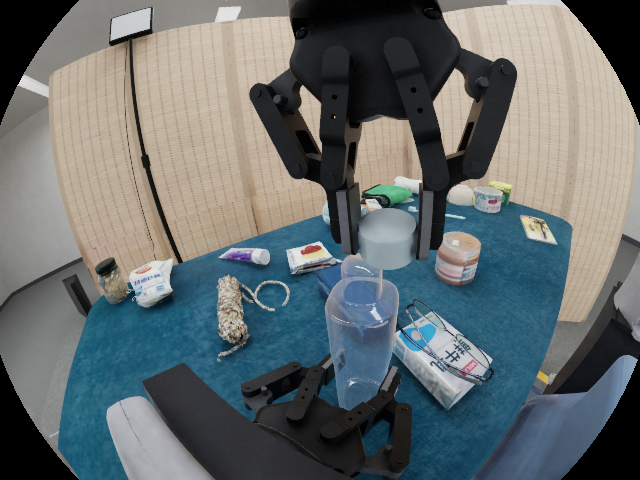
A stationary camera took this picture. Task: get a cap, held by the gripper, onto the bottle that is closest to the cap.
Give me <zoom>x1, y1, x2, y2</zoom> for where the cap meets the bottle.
<zoom>300, 150, 480, 330</zoom>
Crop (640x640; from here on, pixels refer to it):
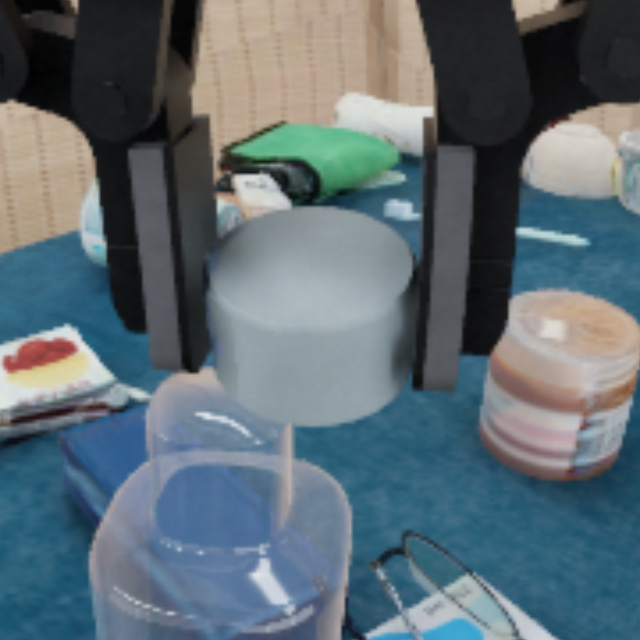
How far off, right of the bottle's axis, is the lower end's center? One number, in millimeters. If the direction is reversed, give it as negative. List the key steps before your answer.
Lower end at x=312, y=352, bottle at x=220, y=403
Gap along the axis ≈ 11.1 mm
Pushed straight on, it lands at x=311, y=409
Its miss has a component of 91.5 px right
Scale that way ≈ 5.74 px/mm
Offset = 91.5 / 5.74 = 15.9 mm
Answer: 15.9
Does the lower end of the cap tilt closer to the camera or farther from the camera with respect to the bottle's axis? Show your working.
If it were straight, the cap would be seen about 61° from end-on
It's seen about 50° from end-on
Its upper end leans 61 - 50 = 11° closer to the camera, so its lower end points farther from the camera
Answer: farther
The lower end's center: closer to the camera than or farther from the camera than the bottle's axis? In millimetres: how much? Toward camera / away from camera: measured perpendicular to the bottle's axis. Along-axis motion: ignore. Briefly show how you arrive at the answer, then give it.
Lower end at x=312, y=352, bottle at x=220, y=403
Gap along the axis ≈ 11.1 mm
Pushed straight on, it lands at x=311, y=409
Its miss has a component of 7.1 px closer to the camera
Scale that way ≈ 3.09 px/mm
Offset = 7.1 / 3.09 = 2.3 mm
Answer: closer, 2.3 mm
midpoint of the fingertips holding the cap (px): x=310, y=322
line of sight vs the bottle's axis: 58°
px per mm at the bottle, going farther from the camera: 3.0
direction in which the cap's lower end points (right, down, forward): [0.19, 0.79, 0.58]
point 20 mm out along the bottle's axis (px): x=215, y=300
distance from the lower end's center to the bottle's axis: 16.1 mm
